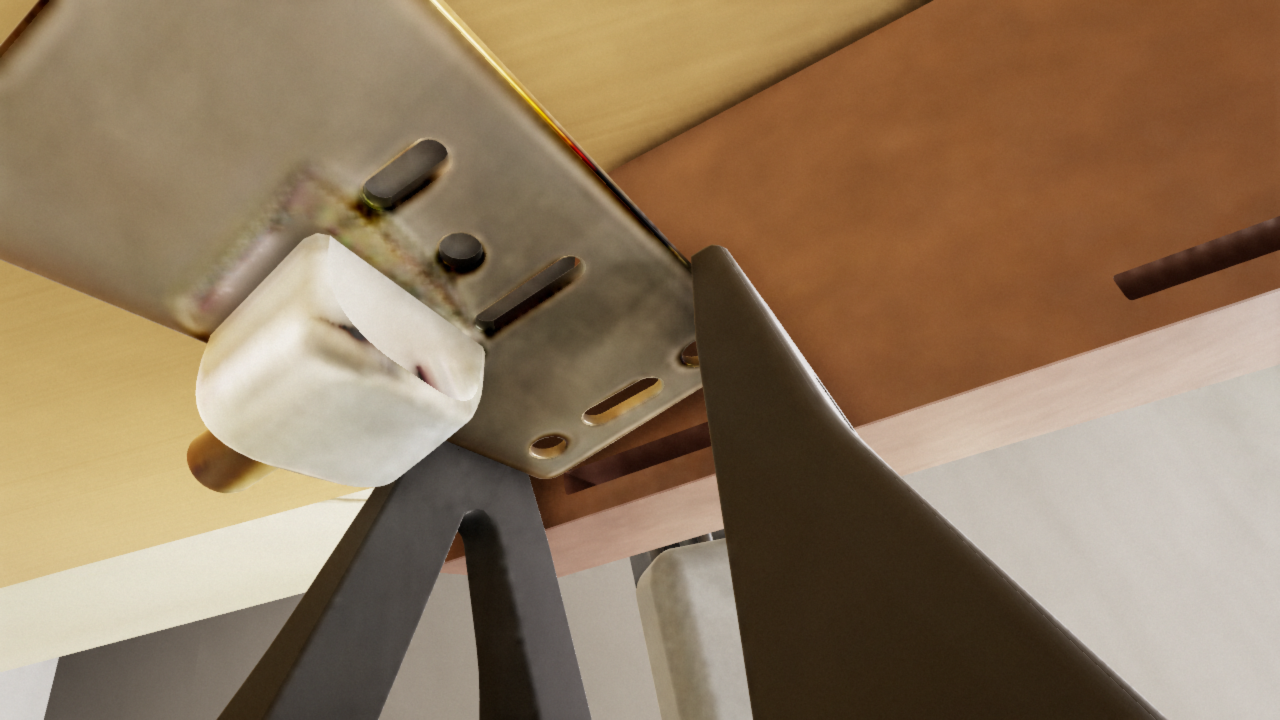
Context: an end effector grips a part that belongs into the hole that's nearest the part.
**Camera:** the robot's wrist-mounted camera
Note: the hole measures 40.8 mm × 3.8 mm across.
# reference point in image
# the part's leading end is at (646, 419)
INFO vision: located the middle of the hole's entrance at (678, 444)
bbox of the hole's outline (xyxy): [562, 386, 813, 496]
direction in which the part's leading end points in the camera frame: [0.55, 0.43, 0.72]
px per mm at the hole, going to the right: 6.2
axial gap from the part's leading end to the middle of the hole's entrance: 8 mm
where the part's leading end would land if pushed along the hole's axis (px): (669, 434)
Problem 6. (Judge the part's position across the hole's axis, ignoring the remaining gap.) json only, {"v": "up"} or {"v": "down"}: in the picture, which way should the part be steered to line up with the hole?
{"v": "down"}
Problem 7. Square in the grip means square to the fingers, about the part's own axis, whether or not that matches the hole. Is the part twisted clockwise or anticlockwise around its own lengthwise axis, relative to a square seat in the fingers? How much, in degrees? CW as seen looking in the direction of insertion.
6° anticlockwise
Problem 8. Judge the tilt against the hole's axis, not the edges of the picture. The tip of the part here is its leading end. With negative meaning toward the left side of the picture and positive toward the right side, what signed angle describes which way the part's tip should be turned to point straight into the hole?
-8°
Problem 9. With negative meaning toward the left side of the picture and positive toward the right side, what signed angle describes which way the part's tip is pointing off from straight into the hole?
+8°
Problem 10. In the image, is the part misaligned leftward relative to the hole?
Yes
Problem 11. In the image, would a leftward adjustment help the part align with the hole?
No
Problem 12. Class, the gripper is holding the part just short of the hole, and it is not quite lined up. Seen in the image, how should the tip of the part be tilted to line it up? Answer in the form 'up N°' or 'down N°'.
up 6°
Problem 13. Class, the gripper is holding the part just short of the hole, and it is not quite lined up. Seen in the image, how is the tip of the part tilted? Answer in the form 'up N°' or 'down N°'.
down 6°
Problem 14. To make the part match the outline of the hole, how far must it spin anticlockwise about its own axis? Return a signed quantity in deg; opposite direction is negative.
-8
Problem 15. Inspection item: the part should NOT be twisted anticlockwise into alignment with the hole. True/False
True
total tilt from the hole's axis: 10°
